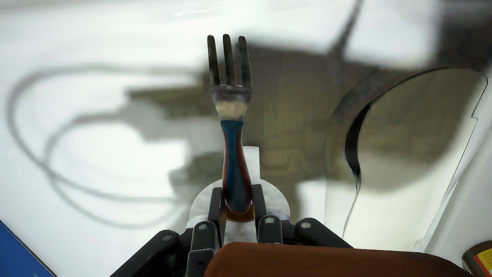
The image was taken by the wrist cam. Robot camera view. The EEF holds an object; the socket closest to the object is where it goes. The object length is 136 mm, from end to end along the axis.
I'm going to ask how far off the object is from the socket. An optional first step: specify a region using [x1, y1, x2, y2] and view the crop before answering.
[190, 130, 300, 240]
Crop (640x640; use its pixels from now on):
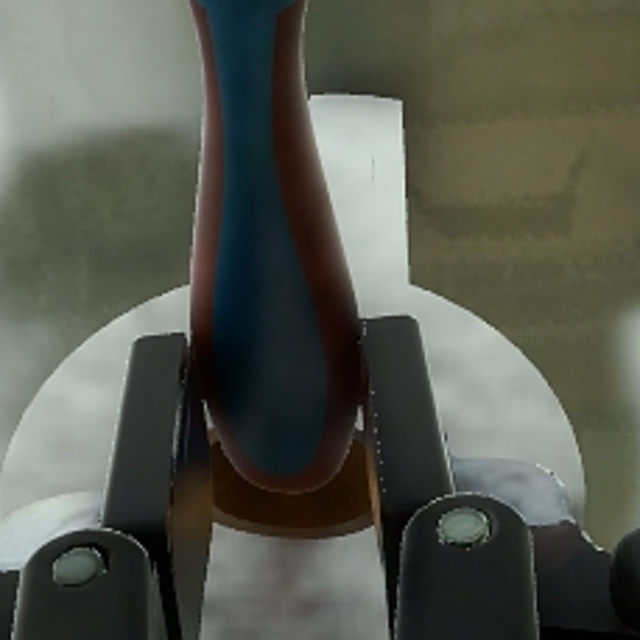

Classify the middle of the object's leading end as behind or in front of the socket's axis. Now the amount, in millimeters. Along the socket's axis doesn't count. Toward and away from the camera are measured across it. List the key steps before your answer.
Leading end at [287, 482], socket at [290, 475]
Gap along the axis ≈ 3.1 mm
Pushed straight in, it lands at [288, 497]
Its miss has a component of 21.6 px toward the viewer
Scale that way ≈ 6.45 px/mm
Offset = 21.6 / 6.45 = 3.3 mm
Final answer: in front, 3.3 mm

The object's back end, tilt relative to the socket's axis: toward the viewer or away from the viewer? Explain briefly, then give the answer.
If it were straight, the object would be seen about 37° from end-on
It's seen about 33° from end-on
Its back end leans 37 - 33 = 4° toward the viewer, so its leading end points away from the viewer
Final answer: toward

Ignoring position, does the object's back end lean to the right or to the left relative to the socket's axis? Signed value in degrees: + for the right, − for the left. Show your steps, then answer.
Leading end at [287, 482]
50 mm back along its center line: [268, 217]
If it were straight, that would be at [270, 191]
The difference has a component of 2.8 px to the left
At about 9.39 px/mm, that's 2.8 / 9.39 = 0.3 mm
Its back end leans asin(0.3 / 50) = 0° that way
Final answer: 0
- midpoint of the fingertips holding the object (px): [283, 395]
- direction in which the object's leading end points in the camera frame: [0.02, 0.73, 0.69]
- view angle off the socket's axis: 38°
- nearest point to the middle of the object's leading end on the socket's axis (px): [289, 460]
